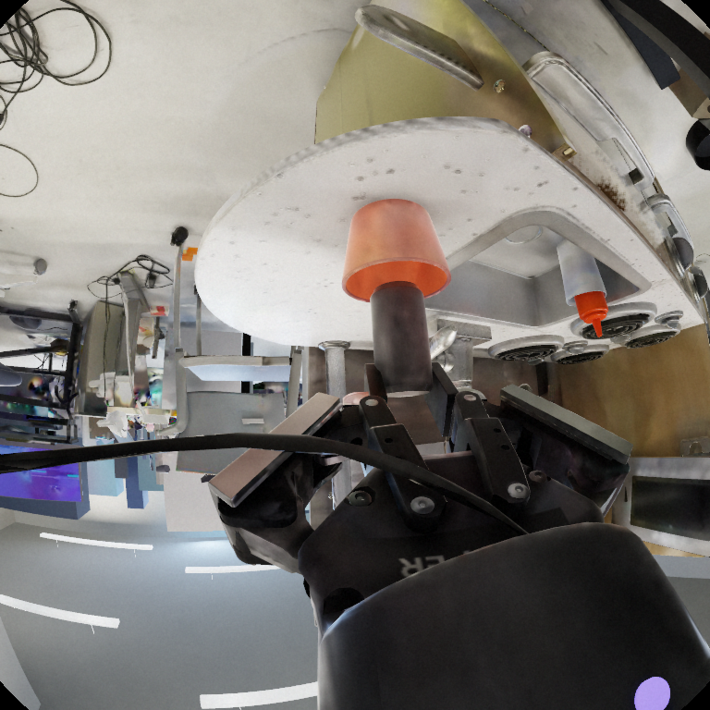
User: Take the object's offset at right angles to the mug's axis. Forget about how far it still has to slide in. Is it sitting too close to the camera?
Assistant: No
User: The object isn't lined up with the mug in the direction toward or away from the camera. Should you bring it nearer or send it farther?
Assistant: Nearer
